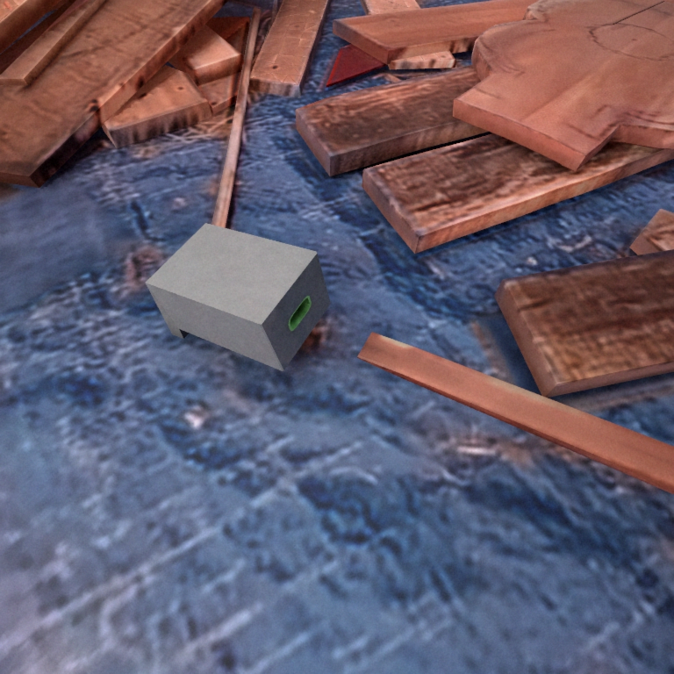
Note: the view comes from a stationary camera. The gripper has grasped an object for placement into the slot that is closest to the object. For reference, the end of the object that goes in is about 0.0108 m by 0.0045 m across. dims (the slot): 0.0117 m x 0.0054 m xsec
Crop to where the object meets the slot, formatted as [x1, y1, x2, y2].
[250, 190, 520, 460]
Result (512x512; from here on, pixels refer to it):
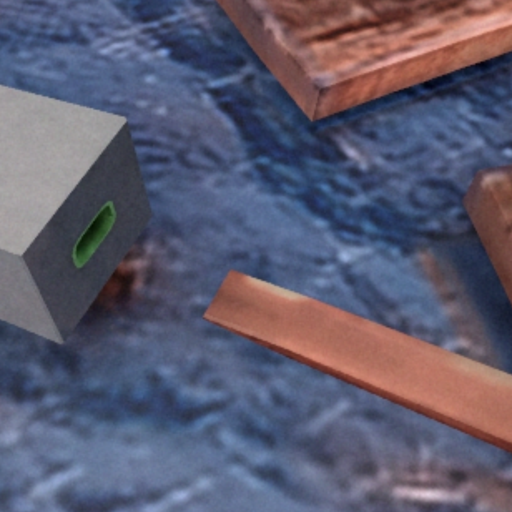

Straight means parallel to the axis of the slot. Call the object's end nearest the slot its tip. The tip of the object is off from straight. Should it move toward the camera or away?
away

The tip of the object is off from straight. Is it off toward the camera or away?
toward

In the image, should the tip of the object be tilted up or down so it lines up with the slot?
down

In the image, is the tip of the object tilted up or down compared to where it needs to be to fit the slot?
up

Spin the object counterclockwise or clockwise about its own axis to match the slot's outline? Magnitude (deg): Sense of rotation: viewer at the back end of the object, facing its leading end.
1.4° counterclockwise

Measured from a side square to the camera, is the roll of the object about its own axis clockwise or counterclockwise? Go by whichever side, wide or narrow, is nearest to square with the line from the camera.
Clockwise

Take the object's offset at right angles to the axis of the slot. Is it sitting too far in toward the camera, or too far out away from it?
Too far in toward the camera

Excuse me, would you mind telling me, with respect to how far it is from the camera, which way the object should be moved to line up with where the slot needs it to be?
Farther from the camera

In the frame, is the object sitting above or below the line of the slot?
Below

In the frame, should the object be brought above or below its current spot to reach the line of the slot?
Above
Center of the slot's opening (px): [94, 234]
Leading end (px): [216, 293]
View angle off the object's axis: 76.6°
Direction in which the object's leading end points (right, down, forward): [-0.88, -0.37, 0.29]
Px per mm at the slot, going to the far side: 2.9
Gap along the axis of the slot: 26 mm
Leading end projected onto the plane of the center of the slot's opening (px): [83, 247]
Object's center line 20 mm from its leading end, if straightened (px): [333, 333]
